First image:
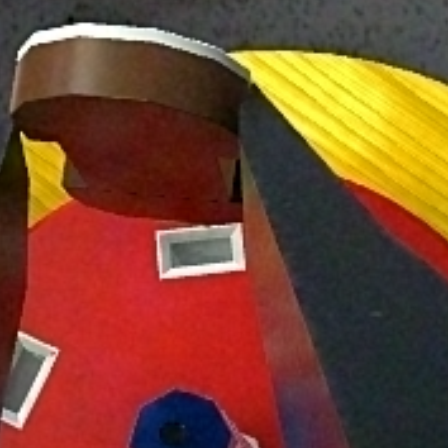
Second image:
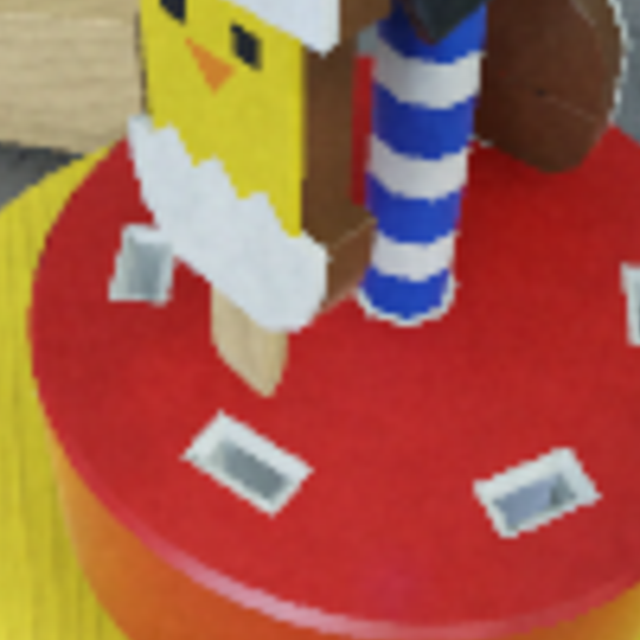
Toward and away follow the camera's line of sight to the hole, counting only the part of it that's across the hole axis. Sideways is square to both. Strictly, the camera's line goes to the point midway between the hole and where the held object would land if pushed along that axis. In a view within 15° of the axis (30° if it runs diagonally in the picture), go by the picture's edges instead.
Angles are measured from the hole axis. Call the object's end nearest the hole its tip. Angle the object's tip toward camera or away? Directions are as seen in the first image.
toward

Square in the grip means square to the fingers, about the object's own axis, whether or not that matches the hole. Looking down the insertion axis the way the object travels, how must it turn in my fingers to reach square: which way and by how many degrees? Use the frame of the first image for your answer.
Counterclockwise, 10 degrees

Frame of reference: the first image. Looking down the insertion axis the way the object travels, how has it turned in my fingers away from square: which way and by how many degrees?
Clockwise, 10 degrees

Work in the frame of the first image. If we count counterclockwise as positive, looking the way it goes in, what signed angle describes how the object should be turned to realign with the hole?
12°

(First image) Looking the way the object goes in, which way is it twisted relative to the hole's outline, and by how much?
Clockwise, 12°
